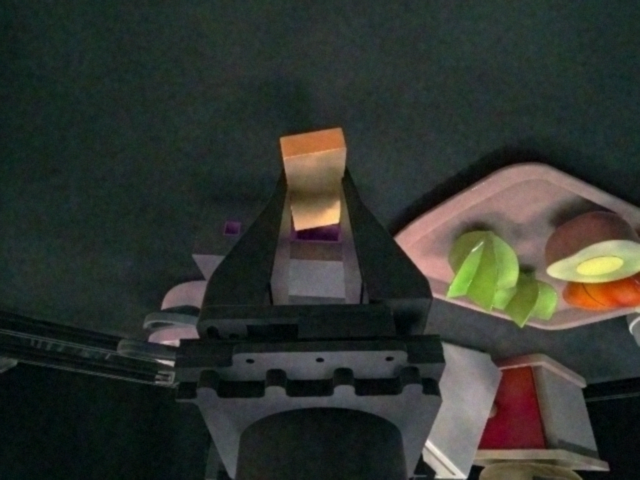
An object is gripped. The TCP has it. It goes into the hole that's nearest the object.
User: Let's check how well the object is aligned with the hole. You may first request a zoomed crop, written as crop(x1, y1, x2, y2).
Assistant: crop(220, 50, 430, 260)
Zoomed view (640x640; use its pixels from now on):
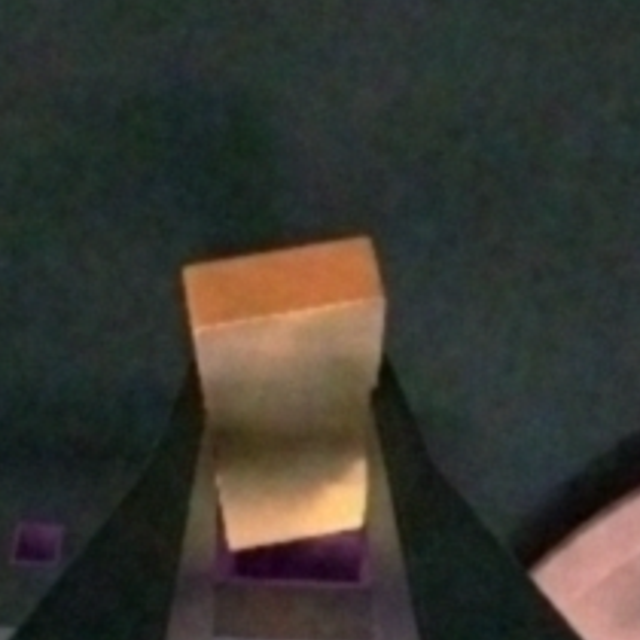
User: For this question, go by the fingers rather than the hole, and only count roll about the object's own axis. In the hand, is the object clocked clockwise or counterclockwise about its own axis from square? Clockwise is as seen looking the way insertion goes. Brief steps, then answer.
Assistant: Across its leading end, its midline runs from [225, 527] to [357, 503]
Square in the fingers, that would run from [224, 516] to [358, 514]
So it's rolled about 10° counterclockwise
Answer: Counterclockwise
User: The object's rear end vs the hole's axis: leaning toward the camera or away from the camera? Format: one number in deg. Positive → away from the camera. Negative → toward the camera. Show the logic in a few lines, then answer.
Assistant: If it were straight, the object would be seen about 34° from end-on
It's seen about 23° from end-on
Its rear end leans 34 - 23 = 11° toward the camera, so its leading end points away from the camera
Answer: -11
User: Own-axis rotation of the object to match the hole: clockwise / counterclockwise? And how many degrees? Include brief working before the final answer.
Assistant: Across its leading end, its midline runs from [225, 527] to [357, 503]
Matched to the hole, that would run from [224, 511] to [358, 519]
So it's rolled about 14° counterclockwise
Answer: 14 degrees clockwise
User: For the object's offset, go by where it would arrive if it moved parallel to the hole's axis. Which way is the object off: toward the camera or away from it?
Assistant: Toward the camera, 3.0 mm.
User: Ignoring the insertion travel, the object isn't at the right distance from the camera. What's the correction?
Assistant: Move it farther from the camera.
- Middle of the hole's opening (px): [295, 555]
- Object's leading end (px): [291, 515]
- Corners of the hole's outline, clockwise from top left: [231, 529], [362, 535], [360, 582], [226, 576]
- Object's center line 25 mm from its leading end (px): [289, 455]
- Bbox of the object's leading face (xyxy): [221, 480, 362, 551]
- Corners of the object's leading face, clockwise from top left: [221, 503], [352, 480], [362, 527], [229, 551]
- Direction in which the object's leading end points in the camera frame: [0.00, 0.34, 0.94]
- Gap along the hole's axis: 18.6 mm
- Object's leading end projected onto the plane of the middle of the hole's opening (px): [294, 568]
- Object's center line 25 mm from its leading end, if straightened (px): [287, 430]
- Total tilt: 11 degrees
